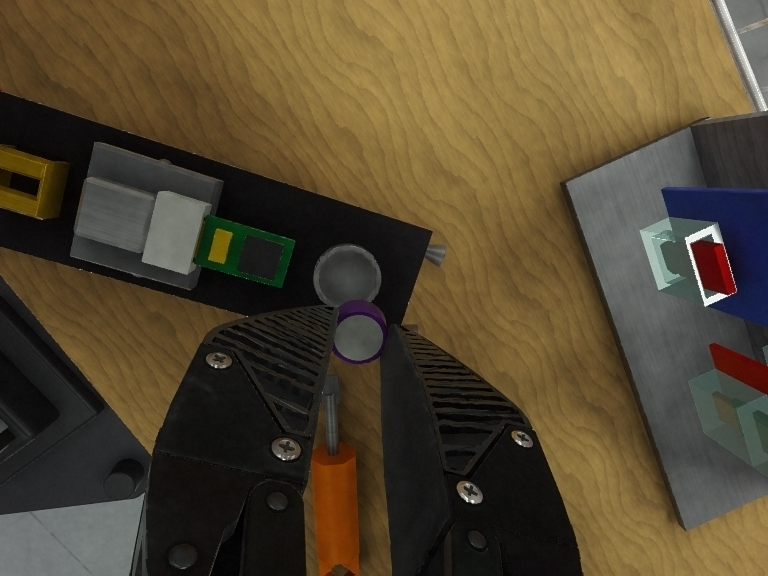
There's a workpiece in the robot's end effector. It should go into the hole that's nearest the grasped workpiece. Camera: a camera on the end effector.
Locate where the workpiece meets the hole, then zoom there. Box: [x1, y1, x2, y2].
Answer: [290, 190, 480, 380]
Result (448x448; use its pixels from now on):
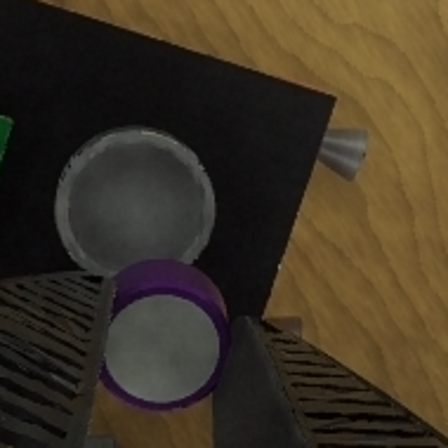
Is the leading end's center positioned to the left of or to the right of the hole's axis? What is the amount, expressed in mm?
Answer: Right, 3 mm
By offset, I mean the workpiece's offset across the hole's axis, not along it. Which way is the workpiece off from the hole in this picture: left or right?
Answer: right
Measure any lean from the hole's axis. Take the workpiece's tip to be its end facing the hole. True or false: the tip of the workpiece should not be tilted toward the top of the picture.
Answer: True
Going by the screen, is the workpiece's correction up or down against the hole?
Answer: The correction is up on the screen.
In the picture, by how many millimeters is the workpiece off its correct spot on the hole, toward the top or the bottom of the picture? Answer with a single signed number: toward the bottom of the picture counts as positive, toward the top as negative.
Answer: +12 mm
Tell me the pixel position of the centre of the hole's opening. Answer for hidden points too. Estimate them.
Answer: [135, 210]
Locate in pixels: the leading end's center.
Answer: [159, 320]
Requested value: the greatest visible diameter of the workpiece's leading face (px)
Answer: 134 px
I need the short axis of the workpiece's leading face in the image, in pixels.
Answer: 124 px
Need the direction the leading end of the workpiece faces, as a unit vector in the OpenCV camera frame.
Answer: [-0.08, -0.29, 0.95]
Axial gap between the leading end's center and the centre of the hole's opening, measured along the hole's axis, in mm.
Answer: Unclear when looking along the axis: probably 12 to 30 mm. A side view would help.
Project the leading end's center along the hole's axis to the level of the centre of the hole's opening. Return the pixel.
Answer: [154, 293]
